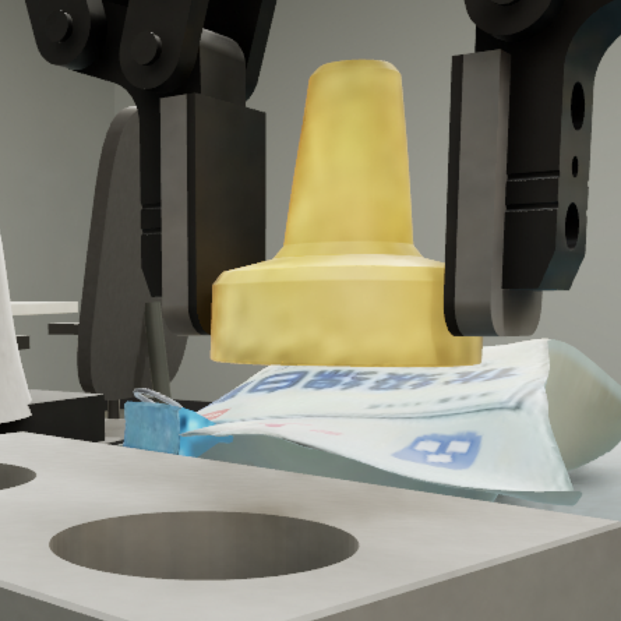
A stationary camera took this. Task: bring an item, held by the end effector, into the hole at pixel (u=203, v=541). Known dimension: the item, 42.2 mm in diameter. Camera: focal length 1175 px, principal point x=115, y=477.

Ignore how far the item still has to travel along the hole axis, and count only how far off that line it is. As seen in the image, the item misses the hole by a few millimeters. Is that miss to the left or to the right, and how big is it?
To the right, 20.4 mm
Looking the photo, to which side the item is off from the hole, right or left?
Right
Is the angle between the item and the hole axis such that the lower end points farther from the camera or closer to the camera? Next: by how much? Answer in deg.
closer, 1°
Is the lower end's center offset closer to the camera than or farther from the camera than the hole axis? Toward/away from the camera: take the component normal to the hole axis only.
farther
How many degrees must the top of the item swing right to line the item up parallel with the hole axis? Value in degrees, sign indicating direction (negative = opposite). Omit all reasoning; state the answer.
0
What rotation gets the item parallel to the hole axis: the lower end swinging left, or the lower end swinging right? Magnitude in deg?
0°
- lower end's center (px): x=343, y=364
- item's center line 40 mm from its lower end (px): x=347, y=101
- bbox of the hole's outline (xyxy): [49, 511, 359, 580]
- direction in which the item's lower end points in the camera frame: [0.01, 0.99, 0.15]
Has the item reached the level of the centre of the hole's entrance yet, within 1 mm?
no
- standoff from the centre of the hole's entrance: 22.7 mm
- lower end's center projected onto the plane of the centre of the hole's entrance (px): x=340, y=506
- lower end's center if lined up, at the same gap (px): x=203, y=379
